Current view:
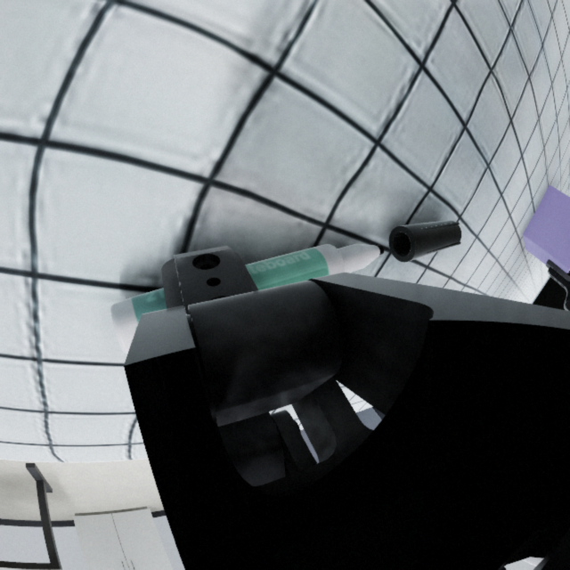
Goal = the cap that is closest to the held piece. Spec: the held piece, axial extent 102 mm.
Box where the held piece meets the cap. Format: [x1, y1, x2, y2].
[320, 190, 440, 310]
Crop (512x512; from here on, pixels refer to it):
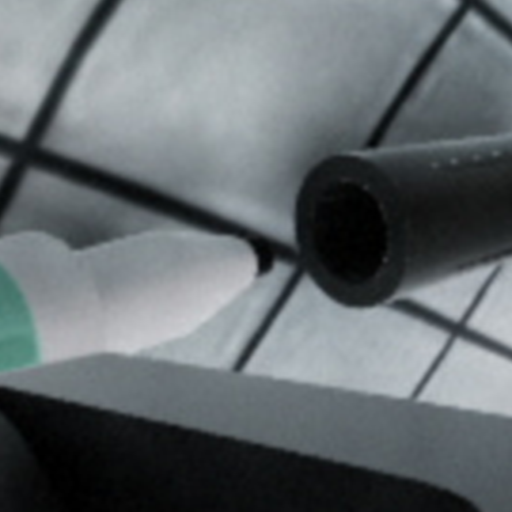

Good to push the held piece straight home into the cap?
Not yet. Swing the held piece's tail end 2° toward the top of the picture and 3° further from the camera, pivoting on its leading end. Shift the held piece 4.0 mm nearer to the camera. Then guide it straight in.

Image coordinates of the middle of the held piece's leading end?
[260, 255]

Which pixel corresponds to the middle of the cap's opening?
[348, 232]

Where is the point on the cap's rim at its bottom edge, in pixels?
[359, 282]

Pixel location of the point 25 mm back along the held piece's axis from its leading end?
[69, 312]

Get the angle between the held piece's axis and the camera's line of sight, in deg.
44°

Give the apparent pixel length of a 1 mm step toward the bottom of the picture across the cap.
10.0

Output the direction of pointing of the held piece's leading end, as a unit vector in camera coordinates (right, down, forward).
[0.85, -0.27, 0.45]

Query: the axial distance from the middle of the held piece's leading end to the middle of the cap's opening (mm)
9.1 mm

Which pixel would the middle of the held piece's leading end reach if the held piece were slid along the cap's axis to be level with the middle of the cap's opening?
[321, 241]
